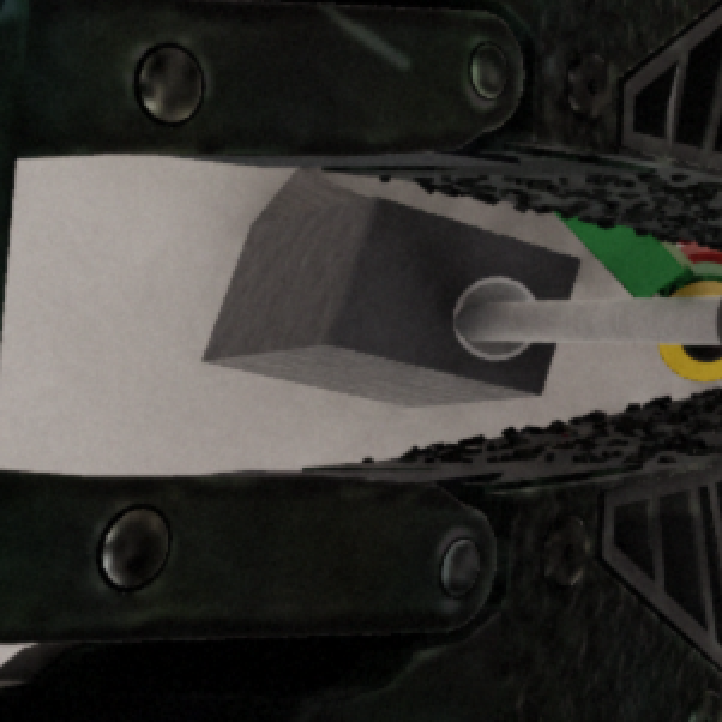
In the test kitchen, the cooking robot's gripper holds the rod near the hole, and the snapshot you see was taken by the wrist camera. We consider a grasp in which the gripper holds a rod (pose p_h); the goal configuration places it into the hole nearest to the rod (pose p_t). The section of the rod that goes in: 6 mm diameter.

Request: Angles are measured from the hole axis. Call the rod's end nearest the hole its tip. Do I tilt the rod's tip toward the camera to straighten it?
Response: Yes.
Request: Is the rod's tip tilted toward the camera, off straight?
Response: No.
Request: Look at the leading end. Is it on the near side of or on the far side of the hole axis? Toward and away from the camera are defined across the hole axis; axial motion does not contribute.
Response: near side
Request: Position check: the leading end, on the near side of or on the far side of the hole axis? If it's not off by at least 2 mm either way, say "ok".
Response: near side
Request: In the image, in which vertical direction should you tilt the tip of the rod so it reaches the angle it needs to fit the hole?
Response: Down
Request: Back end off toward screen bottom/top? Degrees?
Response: Toward screen bottom, 2°
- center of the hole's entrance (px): [497, 318]
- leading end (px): [465, 321]
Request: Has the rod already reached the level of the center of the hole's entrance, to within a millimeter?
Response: yes
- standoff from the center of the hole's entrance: 0.9 mm
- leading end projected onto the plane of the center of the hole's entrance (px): [462, 322]
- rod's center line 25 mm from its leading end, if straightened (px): [548, 310]
